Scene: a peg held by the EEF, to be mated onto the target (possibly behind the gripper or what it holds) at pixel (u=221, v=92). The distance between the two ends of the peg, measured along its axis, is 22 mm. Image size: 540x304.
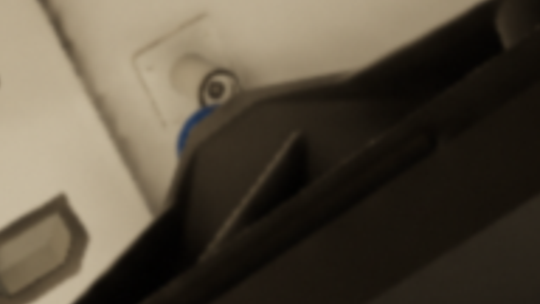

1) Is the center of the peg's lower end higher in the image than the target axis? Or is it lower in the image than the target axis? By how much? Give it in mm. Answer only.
5.2 mm lower
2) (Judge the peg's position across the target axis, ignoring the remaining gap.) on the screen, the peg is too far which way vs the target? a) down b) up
a
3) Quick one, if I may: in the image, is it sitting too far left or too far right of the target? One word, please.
left
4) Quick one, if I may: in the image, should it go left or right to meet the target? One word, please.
right
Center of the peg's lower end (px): (216, 144)
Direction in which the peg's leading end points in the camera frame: [-0.31, -0.23, 0.92]
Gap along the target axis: 13.5 mm
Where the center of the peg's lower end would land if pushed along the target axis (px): (187, 124)
